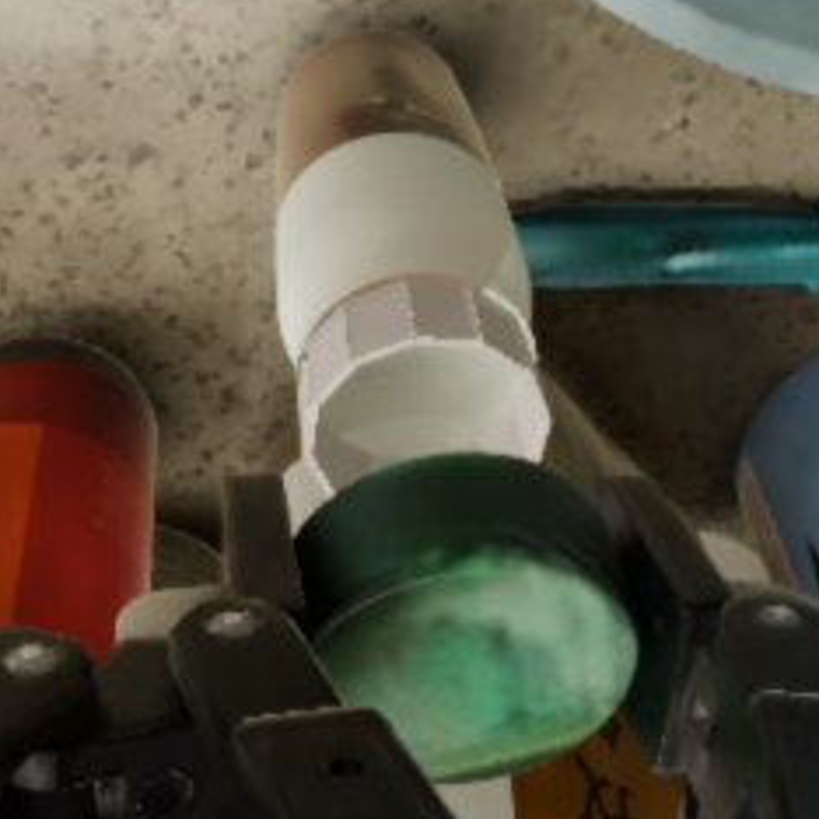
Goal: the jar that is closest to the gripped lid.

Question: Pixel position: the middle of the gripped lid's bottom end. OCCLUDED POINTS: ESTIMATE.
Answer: (446, 577)
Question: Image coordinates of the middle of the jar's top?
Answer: (426, 437)
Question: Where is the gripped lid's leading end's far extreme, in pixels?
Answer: (463, 681)
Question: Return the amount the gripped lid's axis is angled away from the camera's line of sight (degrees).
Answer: 47.8°
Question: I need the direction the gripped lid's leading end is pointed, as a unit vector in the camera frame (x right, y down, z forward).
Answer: [-0.04, -0.68, 0.73]
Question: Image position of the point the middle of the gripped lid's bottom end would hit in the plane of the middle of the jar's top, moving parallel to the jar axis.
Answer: (417, 401)
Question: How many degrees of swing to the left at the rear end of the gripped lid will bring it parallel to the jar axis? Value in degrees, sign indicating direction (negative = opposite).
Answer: 0.7
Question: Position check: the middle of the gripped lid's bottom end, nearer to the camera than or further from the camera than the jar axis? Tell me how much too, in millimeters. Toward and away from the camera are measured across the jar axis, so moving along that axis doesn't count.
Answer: Nearer, 6.9 mm
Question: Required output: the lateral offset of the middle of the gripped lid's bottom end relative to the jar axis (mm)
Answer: 6.9 mm
